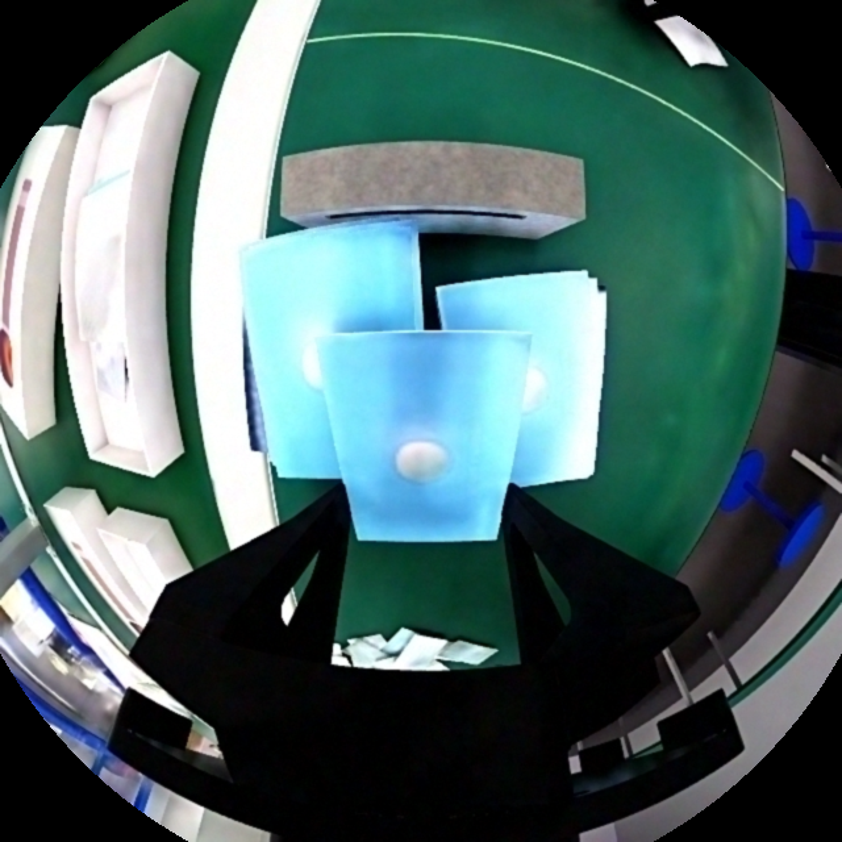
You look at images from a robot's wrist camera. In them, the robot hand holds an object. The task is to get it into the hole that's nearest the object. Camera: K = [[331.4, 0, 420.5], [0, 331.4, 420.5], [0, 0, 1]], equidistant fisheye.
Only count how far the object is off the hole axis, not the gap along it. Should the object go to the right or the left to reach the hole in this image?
The right
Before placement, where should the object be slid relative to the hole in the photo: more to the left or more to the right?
It should be slid more to the right.
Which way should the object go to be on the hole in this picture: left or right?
right
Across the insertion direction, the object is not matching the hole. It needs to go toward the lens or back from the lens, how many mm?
Back from the lens, 18.1 mm.
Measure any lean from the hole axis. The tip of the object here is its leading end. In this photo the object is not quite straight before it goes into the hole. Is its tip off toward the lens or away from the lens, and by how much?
Toward the lens, 11°
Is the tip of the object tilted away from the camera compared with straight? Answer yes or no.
no
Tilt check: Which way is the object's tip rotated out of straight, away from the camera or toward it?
The tip is rotated 11° toward the camera.
